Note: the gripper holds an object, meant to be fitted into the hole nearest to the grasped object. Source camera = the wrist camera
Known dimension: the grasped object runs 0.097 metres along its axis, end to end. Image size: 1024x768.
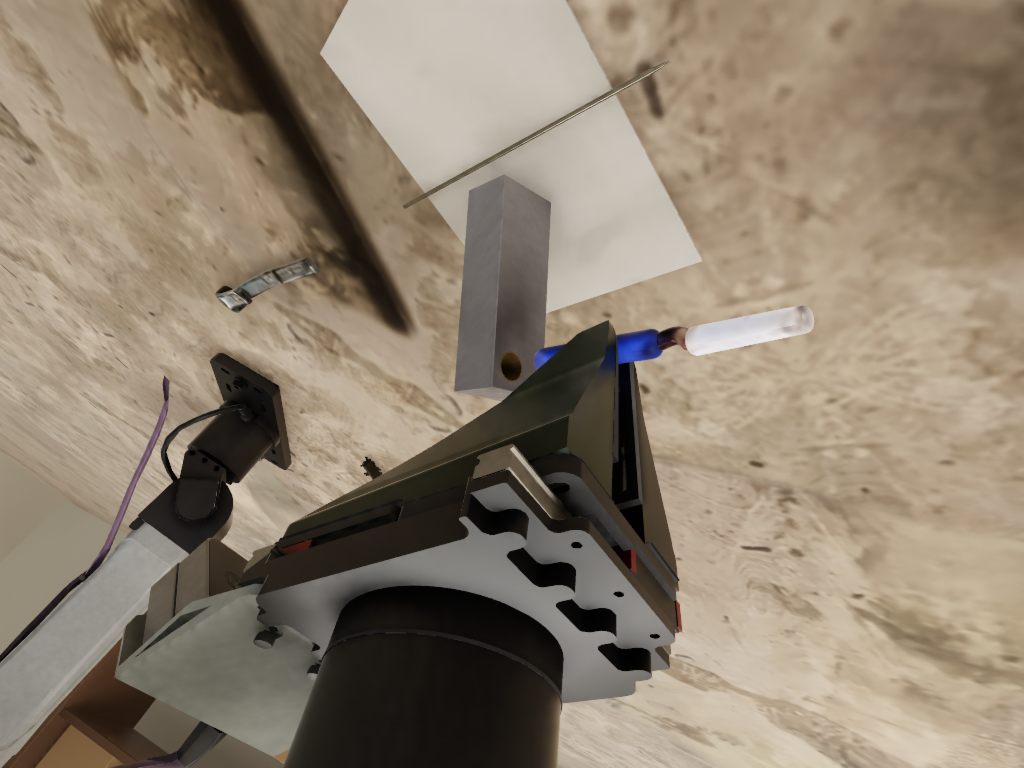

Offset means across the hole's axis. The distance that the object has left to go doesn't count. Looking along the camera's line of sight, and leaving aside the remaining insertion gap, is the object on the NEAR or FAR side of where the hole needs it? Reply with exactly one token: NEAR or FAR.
FAR
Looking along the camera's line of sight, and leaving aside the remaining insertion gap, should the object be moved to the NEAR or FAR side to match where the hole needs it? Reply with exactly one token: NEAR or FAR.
NEAR
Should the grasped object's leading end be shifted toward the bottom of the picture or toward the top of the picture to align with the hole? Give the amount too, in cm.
down, 0.02 cm
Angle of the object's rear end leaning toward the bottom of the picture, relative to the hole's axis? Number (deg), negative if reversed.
-1
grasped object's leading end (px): (538, 362)
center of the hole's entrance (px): (511, 366)
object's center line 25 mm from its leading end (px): (592, 352)
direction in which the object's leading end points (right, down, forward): [-0.72, 0.11, 0.69]
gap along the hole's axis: 1.20 cm
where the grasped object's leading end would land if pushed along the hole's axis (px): (516, 365)
